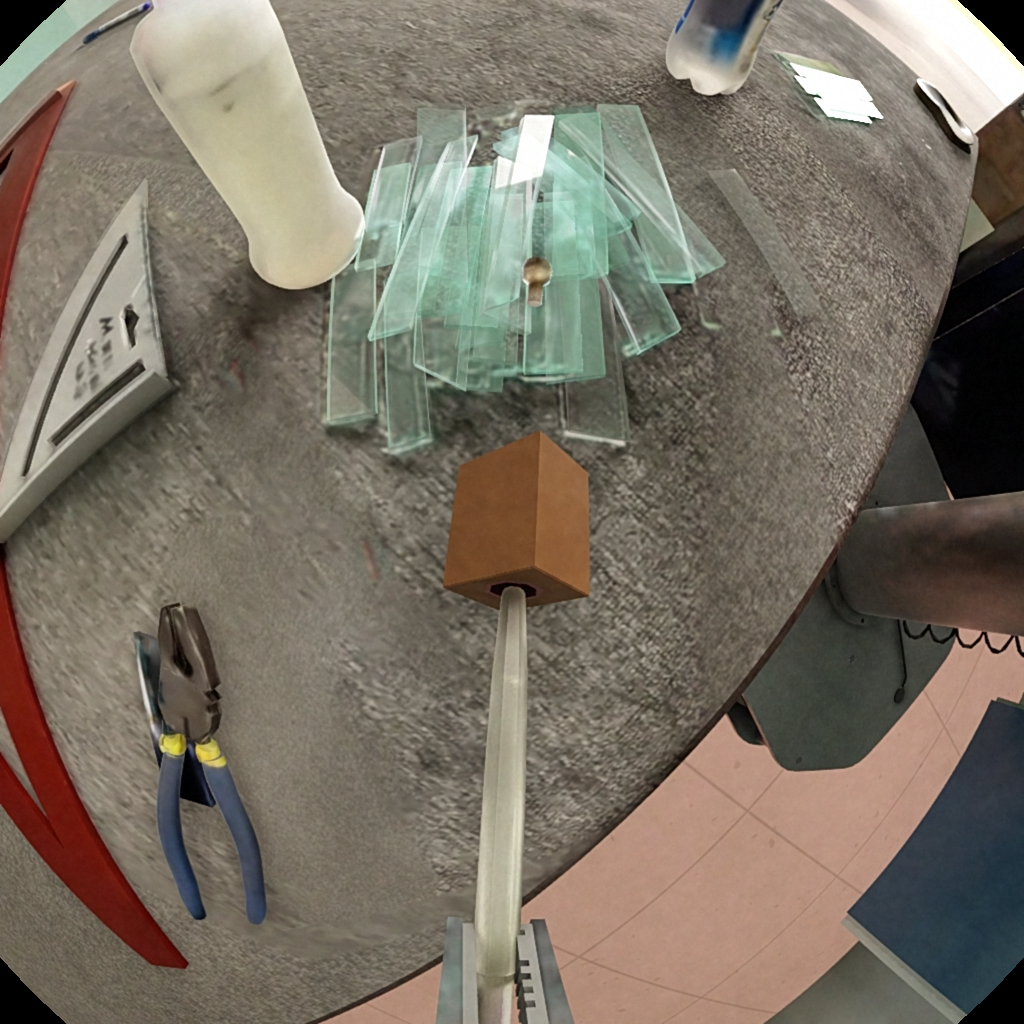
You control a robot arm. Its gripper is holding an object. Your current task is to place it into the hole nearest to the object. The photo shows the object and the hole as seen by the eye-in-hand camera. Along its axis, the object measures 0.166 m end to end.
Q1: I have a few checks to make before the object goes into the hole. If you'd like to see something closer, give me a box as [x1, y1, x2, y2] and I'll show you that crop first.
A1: [430, 540, 600, 710]
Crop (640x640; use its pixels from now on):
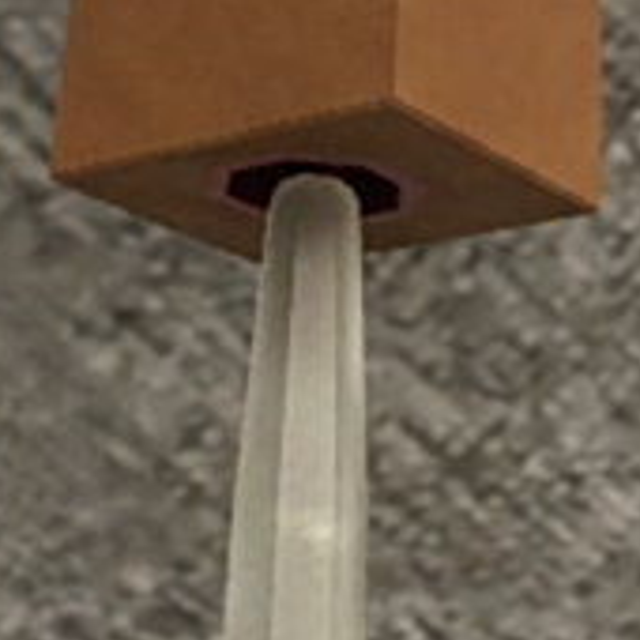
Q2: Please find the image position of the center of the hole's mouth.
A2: (315, 191)
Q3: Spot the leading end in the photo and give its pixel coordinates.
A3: (314, 192)
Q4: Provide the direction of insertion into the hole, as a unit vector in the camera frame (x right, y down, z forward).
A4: [0.06, -0.88, 0.47]
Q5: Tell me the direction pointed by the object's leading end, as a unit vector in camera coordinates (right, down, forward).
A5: [0.04, -0.78, 0.62]
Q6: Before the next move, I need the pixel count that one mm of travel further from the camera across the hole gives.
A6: 3.8
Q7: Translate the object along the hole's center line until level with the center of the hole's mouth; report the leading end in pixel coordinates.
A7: (315, 172)
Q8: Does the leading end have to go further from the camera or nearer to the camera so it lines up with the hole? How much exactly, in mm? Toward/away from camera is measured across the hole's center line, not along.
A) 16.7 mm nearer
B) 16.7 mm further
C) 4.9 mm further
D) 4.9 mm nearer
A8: C
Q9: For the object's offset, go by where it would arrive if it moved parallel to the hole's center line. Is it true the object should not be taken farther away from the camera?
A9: No
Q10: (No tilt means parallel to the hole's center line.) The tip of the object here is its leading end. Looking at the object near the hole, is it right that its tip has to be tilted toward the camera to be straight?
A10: Yes
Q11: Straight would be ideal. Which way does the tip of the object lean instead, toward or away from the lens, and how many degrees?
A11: Away from the lens, 10°
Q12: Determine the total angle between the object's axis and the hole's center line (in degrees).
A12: 10 degrees
